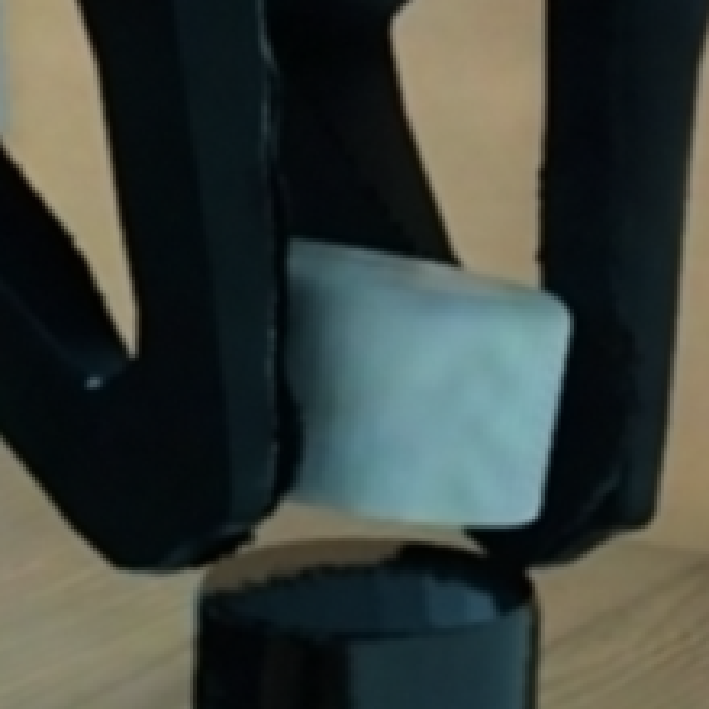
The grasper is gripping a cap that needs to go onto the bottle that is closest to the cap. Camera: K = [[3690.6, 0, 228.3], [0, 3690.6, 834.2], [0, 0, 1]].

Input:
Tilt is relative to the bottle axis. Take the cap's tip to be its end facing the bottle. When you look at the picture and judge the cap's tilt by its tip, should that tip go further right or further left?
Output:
The tip should go further right.
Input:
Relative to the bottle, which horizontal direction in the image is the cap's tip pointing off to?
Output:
Left
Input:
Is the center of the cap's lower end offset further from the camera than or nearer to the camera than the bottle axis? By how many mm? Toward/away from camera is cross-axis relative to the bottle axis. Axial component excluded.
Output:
4 mm further
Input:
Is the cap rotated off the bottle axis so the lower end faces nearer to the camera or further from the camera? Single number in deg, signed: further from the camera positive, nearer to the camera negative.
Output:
-7
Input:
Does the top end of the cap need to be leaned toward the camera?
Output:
Yes
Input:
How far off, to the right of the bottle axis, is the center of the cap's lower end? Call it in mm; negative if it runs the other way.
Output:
-3
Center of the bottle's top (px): (368, 581)
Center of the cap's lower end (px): (330, 479)
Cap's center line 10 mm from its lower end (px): (354, 342)
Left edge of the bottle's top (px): (193, 577)
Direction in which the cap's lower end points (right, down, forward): [-0.17, 0.96, 0.24]
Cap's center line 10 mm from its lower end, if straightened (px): (333, 343)
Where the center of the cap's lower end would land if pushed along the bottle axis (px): (328, 564)
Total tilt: 11°
